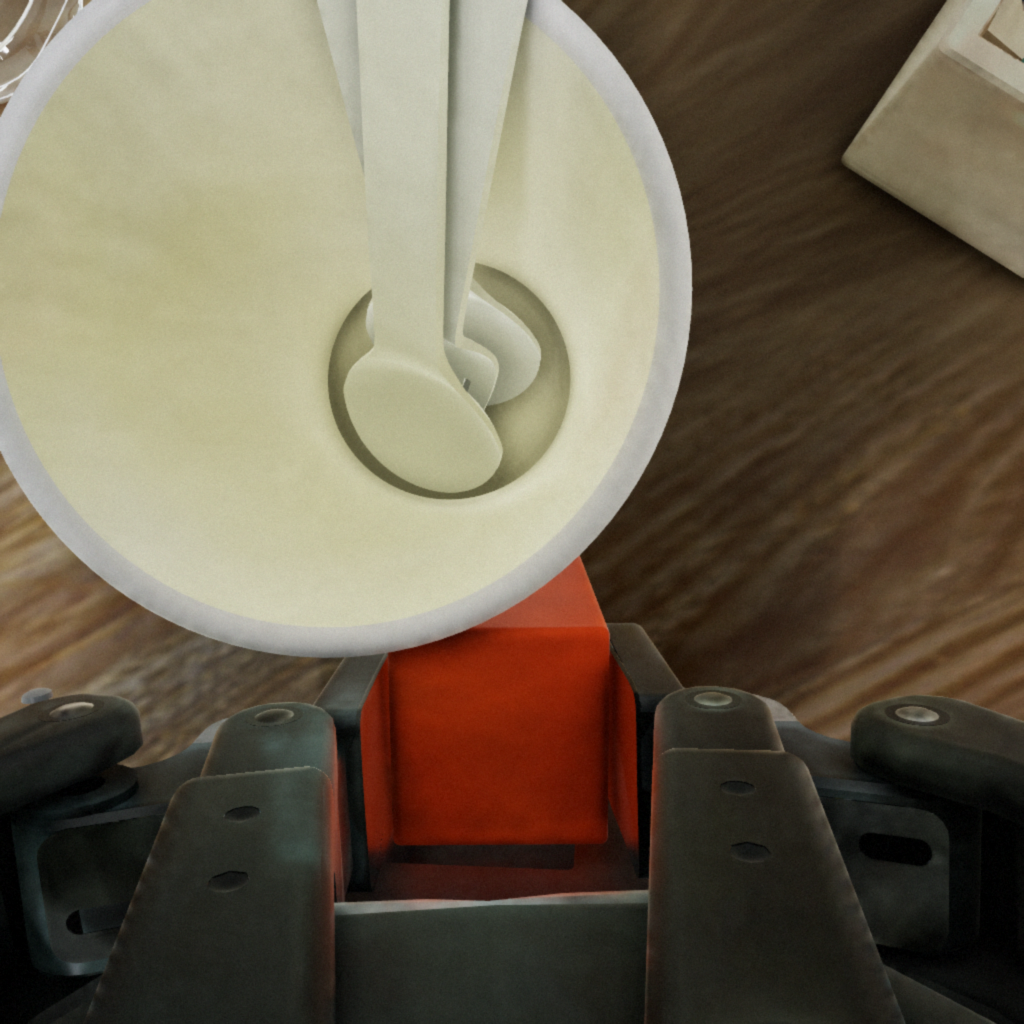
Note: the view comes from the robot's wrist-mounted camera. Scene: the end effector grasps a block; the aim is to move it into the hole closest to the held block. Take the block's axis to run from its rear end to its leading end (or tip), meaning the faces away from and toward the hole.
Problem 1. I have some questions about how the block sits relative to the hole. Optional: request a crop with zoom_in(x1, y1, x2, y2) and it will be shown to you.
zoom_in(210, 590, 640, 1020)
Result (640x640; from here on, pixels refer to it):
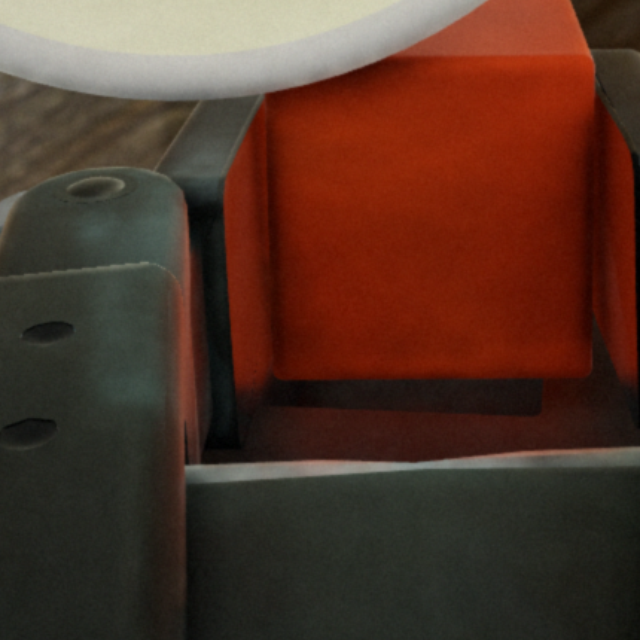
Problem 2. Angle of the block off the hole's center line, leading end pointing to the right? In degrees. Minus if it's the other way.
0
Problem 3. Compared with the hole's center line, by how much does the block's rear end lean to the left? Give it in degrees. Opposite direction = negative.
0
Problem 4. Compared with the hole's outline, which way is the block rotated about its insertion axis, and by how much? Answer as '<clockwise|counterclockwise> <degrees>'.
counterclockwise 5
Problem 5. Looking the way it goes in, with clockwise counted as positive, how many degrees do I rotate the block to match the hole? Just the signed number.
+5
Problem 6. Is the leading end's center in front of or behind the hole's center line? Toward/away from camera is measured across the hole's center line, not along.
in front
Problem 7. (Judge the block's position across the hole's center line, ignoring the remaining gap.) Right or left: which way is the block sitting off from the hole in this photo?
right
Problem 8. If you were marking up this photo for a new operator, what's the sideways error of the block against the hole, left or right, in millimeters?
Right, 3 mm
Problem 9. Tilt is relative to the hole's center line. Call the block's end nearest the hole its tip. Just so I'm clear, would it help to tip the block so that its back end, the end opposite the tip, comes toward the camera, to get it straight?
No
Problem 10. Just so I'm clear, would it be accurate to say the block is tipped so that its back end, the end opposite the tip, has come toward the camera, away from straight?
Yes
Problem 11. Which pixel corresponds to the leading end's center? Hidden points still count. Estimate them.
(435, 246)
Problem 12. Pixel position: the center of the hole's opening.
(412, 287)
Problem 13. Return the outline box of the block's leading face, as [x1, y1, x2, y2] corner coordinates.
[271, 153, 593, 384]
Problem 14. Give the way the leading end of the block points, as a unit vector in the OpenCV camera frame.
[0.01, 0.99, 0.15]
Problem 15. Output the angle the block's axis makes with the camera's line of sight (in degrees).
67 degrees
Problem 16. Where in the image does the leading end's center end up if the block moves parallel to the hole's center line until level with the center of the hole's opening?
(435, 294)
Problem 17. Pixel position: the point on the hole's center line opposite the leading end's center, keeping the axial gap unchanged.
(412, 240)
